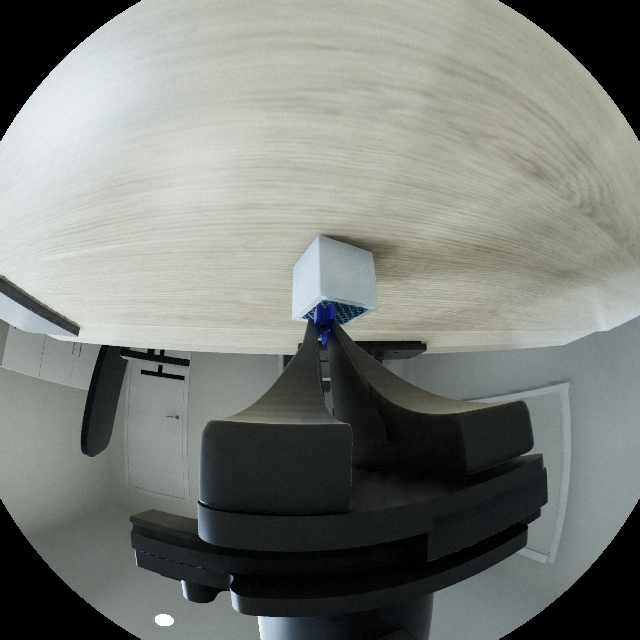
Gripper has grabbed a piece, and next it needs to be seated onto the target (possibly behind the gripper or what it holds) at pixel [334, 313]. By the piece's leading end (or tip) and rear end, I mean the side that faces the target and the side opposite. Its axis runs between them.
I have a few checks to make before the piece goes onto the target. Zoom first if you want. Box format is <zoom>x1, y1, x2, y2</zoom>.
<zoom>230, 180, 430, 380</zoom>
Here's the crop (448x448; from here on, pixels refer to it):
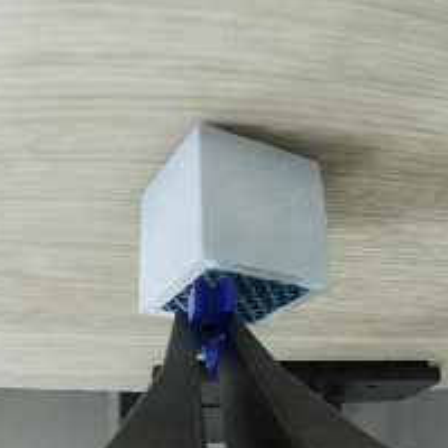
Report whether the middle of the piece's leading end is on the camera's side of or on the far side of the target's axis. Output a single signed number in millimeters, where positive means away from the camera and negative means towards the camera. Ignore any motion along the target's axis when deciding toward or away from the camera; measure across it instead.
-0.8
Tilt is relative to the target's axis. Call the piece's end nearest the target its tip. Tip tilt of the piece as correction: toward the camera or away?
As correction, the tip should be tilted 2° toward the camera.
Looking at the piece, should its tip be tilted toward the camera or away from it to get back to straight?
toward
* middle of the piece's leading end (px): x=202, y=314
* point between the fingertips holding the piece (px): x=201, y=319
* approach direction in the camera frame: [-0.02, -0.94, 0.35]
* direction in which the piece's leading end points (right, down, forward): [-0.01, -0.93, 0.38]
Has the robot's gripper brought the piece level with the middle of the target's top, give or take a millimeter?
no
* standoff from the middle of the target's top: 4.3 mm
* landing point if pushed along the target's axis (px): x=202, y=299
